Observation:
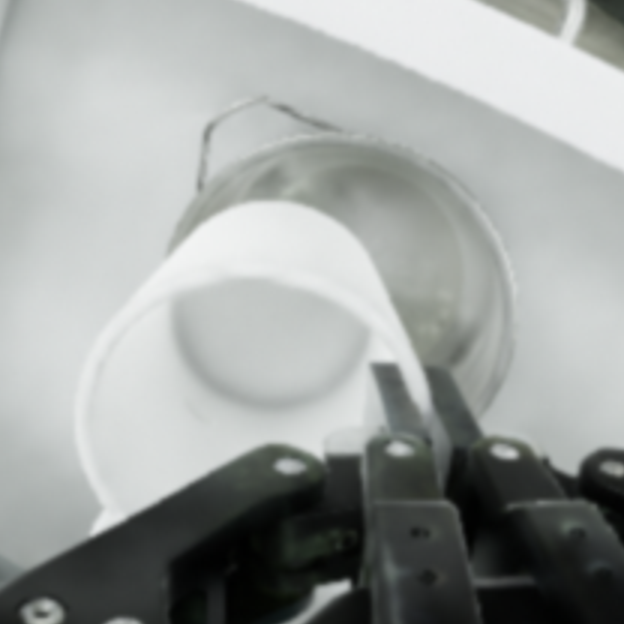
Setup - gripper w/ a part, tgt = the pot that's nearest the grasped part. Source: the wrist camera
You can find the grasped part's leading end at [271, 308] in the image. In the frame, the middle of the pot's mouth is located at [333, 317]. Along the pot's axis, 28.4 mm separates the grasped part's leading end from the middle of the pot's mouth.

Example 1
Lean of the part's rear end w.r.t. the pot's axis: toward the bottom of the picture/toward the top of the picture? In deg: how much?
0°

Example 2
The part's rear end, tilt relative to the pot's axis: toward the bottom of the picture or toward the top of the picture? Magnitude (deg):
0°

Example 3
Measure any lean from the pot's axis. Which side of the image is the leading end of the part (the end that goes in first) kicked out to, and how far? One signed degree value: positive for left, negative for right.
10°

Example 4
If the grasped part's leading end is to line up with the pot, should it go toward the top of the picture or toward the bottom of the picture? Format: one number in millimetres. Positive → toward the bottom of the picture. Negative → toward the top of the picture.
10

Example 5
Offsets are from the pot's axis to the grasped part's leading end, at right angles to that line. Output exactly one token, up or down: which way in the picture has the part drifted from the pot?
up
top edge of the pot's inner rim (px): [339, 144]
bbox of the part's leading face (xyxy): [164, 200, 381, 408]
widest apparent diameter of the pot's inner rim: 339 px
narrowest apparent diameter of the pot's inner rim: 319 px
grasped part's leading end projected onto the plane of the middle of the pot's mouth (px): [291, 283]
